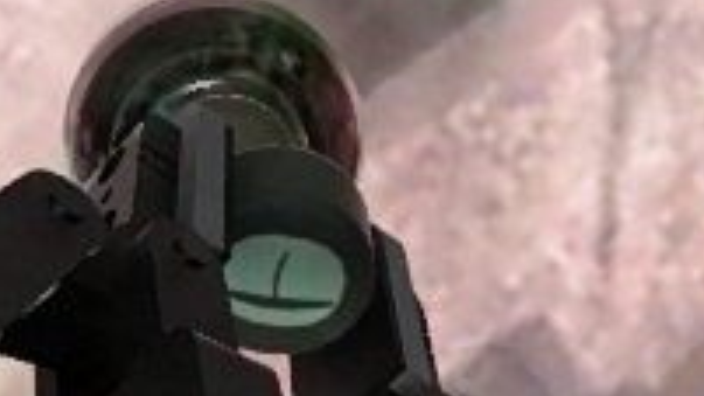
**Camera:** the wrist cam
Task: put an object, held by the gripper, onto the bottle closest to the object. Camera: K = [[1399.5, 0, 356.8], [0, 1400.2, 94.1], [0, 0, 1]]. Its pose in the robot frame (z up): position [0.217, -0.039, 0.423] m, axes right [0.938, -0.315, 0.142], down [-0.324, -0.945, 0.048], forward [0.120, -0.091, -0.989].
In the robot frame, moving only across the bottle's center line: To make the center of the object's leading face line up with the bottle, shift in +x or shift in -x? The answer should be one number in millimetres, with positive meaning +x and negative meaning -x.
-4.0

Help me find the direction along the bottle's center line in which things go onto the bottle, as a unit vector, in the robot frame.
[0.00, 0.00, -1.00]

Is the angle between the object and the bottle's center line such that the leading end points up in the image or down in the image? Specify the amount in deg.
up, 27°

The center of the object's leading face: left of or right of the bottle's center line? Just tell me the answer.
right

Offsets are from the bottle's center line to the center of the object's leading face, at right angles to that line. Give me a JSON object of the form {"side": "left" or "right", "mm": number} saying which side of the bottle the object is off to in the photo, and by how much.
{"side": "right", "mm": 5.7}

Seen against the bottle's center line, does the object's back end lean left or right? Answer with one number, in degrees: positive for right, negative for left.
-3

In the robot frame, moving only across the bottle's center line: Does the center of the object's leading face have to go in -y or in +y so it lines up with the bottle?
+y

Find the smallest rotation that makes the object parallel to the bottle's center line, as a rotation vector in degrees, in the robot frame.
[-25, 11, 0]

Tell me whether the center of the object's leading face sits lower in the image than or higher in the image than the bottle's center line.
lower

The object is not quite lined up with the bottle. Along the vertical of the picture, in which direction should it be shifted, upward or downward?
Upward
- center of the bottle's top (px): (228, 171)
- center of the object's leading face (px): (276, 221)
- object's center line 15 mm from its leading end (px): (278, 280)
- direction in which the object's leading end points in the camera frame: [-0.08, -0.50, 0.86]
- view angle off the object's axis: 35°

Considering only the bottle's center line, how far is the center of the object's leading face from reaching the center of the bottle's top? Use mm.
Can't tell exactly when looking along the axis: about 19 to 45 mm. A side view would settle it.
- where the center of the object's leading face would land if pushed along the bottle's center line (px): (260, 196)
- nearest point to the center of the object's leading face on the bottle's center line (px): (239, 193)
